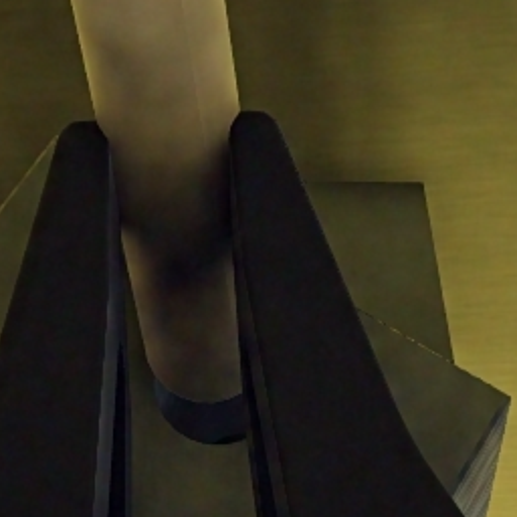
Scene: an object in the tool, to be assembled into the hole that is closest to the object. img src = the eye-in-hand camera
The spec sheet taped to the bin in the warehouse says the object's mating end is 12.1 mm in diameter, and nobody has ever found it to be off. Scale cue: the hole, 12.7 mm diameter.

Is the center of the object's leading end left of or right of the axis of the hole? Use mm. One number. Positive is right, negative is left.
-0.3

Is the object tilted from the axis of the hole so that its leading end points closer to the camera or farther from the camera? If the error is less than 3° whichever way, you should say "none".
none

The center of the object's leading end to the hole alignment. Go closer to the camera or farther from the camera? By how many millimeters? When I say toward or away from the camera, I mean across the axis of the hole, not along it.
closer, 2.5 mm

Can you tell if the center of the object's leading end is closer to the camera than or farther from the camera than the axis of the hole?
farther

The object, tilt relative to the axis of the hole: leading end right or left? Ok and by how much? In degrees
left, 1.3°

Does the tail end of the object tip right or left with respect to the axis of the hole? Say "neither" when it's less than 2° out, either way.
neither
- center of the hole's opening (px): (219, 381)
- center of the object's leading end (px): (209, 350)
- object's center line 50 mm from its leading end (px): (167, 98)
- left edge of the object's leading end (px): (150, 363)
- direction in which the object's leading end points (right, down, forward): [0.03, 0.51, 0.86]
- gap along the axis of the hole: 2.3 mm
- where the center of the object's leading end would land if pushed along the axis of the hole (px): (211, 358)
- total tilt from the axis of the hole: 1.5°
